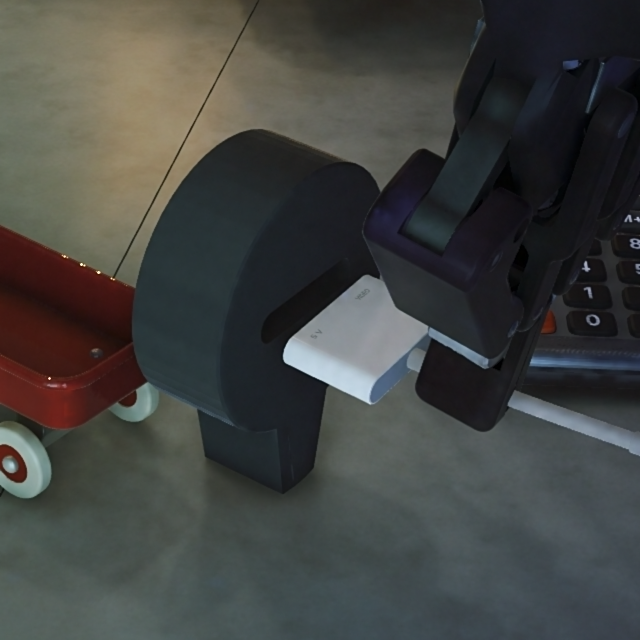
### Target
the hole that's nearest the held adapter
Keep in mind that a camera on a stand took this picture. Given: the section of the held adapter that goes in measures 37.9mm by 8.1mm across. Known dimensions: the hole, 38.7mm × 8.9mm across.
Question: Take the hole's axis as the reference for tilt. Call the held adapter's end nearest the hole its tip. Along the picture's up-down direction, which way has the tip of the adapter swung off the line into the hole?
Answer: Upward
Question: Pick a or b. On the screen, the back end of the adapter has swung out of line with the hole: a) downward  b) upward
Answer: a
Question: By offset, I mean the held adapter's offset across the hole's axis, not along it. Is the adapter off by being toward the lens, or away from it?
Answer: Away from the lens, 1 mm.
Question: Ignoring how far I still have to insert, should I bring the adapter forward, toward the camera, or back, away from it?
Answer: I should bring it forward.
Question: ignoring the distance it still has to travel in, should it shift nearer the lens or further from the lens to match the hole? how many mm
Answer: nearer the lens, 1 mm
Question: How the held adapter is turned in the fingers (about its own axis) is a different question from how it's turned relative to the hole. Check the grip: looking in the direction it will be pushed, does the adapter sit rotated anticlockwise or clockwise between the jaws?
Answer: It sits rotated anticlockwise between the jaws.
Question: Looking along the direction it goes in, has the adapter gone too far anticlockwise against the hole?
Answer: Yes
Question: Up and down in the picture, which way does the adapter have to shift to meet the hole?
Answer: Up
